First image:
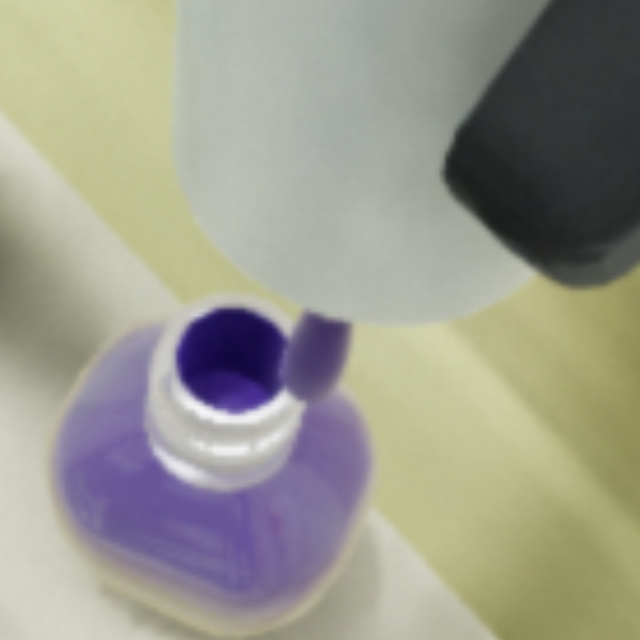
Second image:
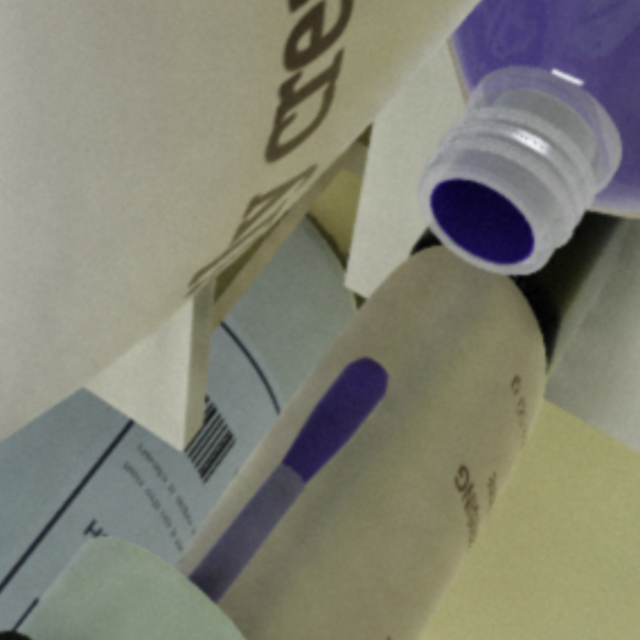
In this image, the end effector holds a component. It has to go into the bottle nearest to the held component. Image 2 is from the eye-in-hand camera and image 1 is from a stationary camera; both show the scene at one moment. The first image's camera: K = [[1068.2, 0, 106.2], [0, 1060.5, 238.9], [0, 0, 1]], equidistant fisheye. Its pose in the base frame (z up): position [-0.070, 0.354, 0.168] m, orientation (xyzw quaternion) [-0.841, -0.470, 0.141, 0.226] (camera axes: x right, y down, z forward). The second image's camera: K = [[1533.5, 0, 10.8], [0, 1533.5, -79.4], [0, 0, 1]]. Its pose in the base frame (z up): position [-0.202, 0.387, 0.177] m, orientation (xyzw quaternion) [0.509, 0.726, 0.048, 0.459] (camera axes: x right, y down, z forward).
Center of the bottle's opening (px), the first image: (234, 358)
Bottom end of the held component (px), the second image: (373, 369)
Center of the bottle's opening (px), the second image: (480, 222)
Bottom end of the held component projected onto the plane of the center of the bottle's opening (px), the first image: (283, 448)
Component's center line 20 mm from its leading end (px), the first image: (353, 230)
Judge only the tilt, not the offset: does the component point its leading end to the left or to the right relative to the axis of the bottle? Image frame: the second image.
Right
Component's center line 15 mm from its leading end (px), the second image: (272, 500)
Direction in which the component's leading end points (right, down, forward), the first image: [0.06, 0.48, 0.87]
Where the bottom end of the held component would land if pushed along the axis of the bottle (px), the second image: (443, 268)
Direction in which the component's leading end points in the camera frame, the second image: [0.66, -0.52, 0.55]
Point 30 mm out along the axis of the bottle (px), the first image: (277, 126)
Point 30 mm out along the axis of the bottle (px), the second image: (298, 490)
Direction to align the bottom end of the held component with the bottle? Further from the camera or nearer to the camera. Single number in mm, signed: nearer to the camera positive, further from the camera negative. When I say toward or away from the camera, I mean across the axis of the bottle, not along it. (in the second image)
+8.3
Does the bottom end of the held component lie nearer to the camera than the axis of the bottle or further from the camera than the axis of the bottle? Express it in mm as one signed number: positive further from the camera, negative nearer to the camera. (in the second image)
+8.3
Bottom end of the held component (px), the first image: (308, 382)
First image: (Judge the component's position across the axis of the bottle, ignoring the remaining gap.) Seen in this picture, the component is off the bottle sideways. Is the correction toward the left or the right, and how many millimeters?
Toward the left, 5.5 mm
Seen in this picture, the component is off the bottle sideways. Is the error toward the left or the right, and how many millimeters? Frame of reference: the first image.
Toward the right, 5.5 mm
